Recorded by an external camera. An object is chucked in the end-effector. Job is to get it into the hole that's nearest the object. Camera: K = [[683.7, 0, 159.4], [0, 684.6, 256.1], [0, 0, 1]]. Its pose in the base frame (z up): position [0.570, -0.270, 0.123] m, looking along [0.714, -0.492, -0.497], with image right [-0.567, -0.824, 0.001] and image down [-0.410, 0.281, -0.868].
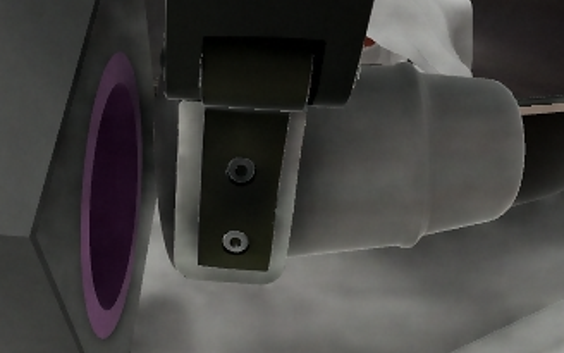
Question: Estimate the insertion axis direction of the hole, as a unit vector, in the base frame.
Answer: [0.69, 0.73, 0.00]
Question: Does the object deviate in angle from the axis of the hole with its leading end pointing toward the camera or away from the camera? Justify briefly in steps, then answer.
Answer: If it were straight, the object would be seen about 83° from end-on
It's seen about 80° from end-on
Its rear end leans 83 - 80 = 3° toward the camera, so its leading end points away from the camera
Answer: away
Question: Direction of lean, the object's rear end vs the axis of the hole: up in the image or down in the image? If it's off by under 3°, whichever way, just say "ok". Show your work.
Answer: Leading end at (173, 171)
50 mm back along its center line: (404, 156)
If it were straight, that would be at (401, 185)
The difference has a component of 28.7 px up in the image
At about 4.7 px/mm, that's 28.7 / 4.7 = 6.1 mm
Its rear end leans asin(6.1 / 50) = 7° that way, so its leading end points down in the image
Answer: up
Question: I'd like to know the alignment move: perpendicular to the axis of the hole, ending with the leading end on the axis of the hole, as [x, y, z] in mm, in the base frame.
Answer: [-11.0, 10.4, -0.6]
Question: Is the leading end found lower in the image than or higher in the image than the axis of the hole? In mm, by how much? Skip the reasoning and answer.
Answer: higher, 6.7 mm
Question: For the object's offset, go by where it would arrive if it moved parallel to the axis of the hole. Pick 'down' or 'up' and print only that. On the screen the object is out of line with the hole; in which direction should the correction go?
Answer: down
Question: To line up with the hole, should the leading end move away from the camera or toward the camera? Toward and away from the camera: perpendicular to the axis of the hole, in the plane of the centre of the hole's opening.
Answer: toward
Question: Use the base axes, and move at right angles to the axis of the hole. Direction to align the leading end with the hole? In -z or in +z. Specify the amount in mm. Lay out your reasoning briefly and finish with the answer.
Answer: Move down in the image ≈ 6.7 mm, along [-0.30, 0.28, -0.91]
Move away from the camera ≈ -13.6 mm, along [0.66, -0.63, -0.41]
z: 6.7 × -0.91 + -13.6 × -0.41 = -0.5 mm
Answer: -z, 0.5 mm
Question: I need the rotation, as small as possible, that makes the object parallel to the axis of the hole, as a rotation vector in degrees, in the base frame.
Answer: [5, -5, 0]
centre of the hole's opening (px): (117, 198)
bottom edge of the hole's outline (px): (110, 308)
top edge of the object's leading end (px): (168, 68)
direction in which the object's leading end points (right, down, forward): [-0.98, 0.04, 0.19]
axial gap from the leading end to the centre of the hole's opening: 10.0 mm
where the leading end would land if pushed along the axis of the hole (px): (130, 168)
